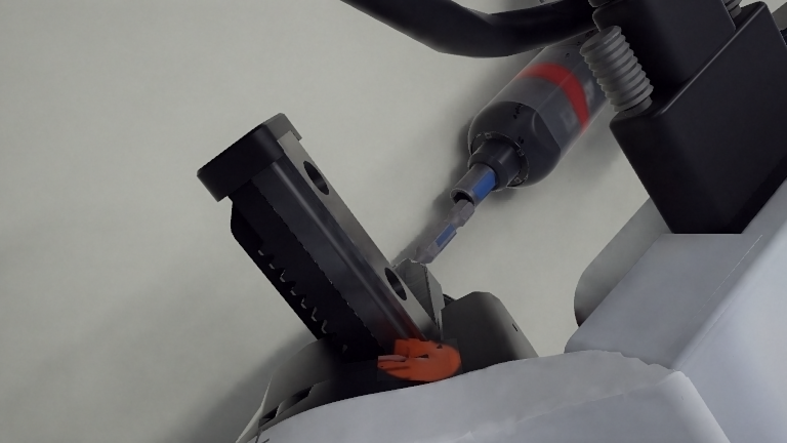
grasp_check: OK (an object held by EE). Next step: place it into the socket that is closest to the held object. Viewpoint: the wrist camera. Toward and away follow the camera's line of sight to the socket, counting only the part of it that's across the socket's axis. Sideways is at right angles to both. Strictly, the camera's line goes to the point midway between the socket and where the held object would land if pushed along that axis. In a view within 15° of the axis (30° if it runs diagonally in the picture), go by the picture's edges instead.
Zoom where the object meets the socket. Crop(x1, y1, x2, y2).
crop(400, 150, 510, 260)
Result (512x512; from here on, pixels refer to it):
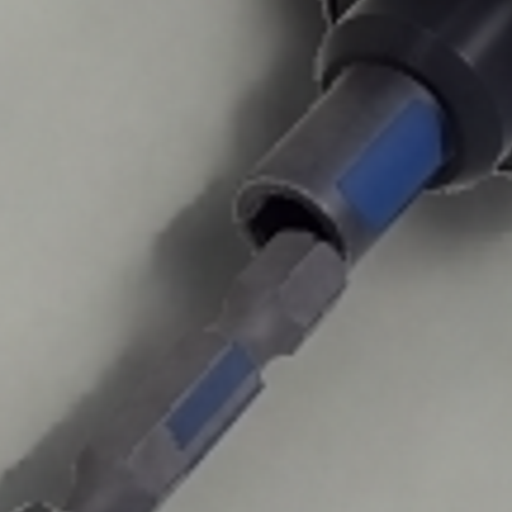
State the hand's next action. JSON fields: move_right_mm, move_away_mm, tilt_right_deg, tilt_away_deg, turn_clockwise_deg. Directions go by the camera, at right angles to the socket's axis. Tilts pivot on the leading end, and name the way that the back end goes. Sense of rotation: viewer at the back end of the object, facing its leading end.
{"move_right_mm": -2.6, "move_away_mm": 1.7, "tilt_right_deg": 0, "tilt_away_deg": 0, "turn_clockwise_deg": 0}
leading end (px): x=314, y=260
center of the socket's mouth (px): x=289, y=234
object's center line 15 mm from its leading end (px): x=200, y=389
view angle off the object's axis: 53 deg
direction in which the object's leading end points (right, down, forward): [0.60, -0.61, 0.52]
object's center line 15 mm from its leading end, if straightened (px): x=199, y=389
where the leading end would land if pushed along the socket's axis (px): x=325, y=248
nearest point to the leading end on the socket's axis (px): x=278, y=247
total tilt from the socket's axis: 0 deg
